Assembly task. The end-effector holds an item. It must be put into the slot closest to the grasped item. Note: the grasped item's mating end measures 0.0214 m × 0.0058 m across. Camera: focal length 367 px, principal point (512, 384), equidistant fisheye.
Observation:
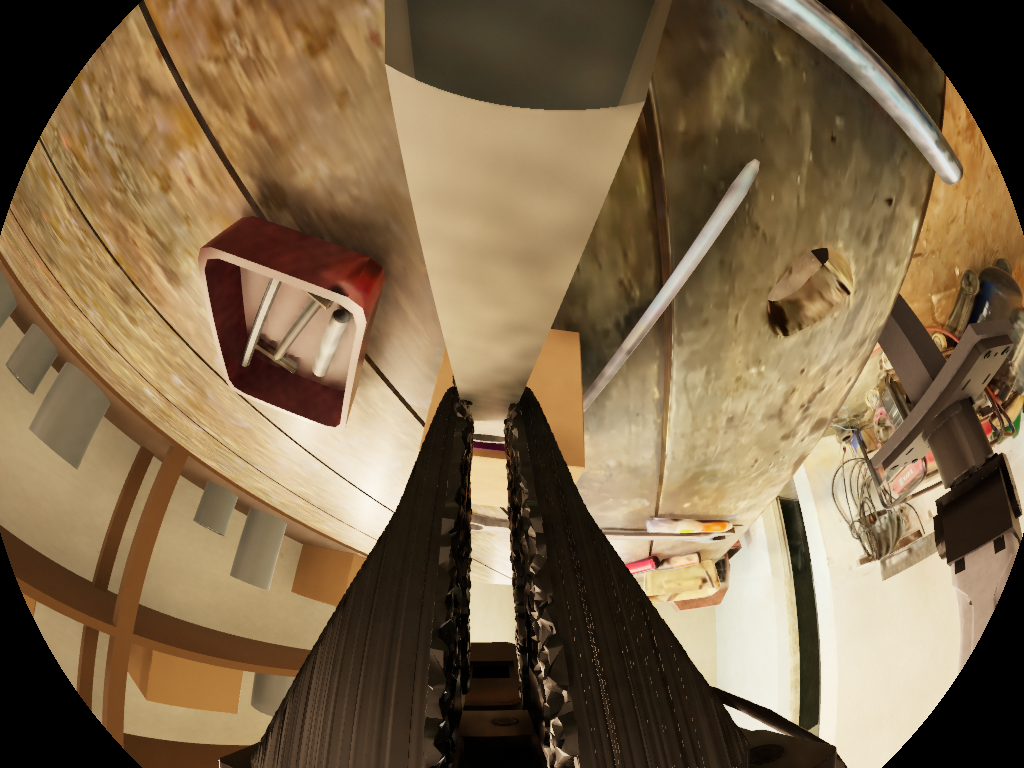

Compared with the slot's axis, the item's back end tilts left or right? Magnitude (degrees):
right, 1.5°
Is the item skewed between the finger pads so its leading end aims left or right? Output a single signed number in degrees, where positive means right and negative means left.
-0.6
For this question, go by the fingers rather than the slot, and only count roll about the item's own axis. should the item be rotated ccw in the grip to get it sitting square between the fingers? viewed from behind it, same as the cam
yes
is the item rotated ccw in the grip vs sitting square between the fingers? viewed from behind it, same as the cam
no
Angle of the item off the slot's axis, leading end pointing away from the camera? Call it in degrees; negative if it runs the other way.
21.9
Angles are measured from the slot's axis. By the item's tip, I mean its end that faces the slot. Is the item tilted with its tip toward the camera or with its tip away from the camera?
It's tilted 21.9° with its tip away from the camera.
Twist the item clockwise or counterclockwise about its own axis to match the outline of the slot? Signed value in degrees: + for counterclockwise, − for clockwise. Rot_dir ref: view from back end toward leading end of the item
-2.1
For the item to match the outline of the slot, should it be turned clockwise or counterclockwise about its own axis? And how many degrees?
clockwise, 2.1°
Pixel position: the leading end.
(486, 433)
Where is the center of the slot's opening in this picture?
(505, 441)
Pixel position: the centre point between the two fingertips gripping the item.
(489, 394)
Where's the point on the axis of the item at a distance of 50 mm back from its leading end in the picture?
(489, 397)
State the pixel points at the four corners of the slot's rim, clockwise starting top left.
(472, 427), (539, 434), (538, 454), (469, 447)
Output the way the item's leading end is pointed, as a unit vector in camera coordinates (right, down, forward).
[-0.08, 0.27, 0.96]
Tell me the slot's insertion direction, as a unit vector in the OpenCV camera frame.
[-0.08, 0.61, 0.79]
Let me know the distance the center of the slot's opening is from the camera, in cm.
12.6 cm
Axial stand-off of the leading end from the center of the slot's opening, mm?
4.6 mm
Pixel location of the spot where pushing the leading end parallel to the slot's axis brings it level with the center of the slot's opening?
(486, 440)
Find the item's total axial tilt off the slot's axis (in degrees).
22.0°
